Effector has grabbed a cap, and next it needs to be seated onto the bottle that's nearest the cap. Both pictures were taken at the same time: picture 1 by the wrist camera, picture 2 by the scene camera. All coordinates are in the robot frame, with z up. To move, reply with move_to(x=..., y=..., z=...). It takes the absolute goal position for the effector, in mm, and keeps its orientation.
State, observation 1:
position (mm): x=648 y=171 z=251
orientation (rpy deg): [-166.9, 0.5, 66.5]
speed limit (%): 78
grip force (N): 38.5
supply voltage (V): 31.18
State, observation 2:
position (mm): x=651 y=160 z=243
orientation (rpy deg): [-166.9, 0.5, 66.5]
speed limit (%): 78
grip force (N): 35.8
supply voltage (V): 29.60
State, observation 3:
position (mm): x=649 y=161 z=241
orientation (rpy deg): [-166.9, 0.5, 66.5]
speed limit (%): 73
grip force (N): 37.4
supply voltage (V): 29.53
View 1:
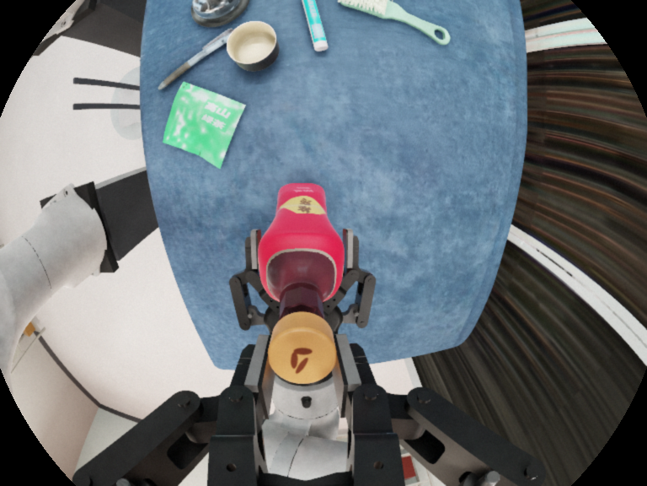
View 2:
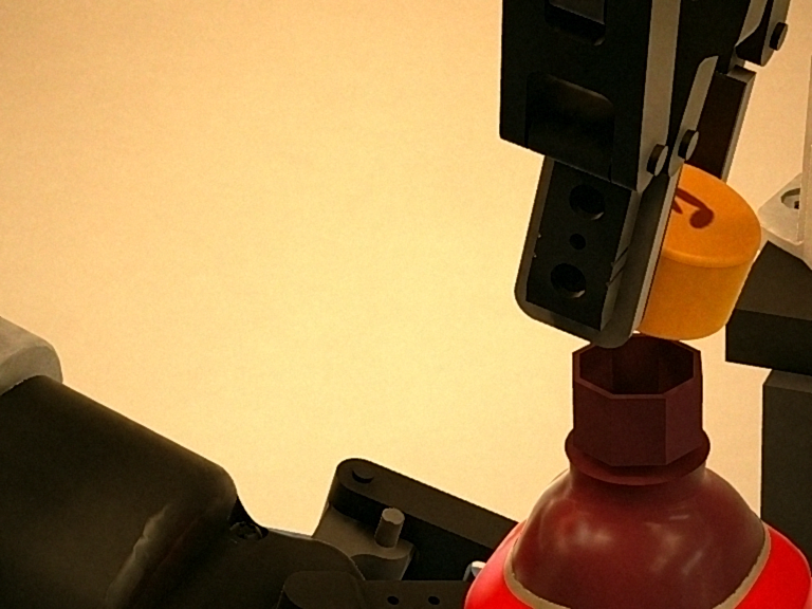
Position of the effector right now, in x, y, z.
x=649 y=161 z=241
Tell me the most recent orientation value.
[-166.9, 0.5, 66.5]
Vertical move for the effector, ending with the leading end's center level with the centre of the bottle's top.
move_to(x=649, y=161, z=224)
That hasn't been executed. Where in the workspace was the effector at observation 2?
x=651 y=160 z=243
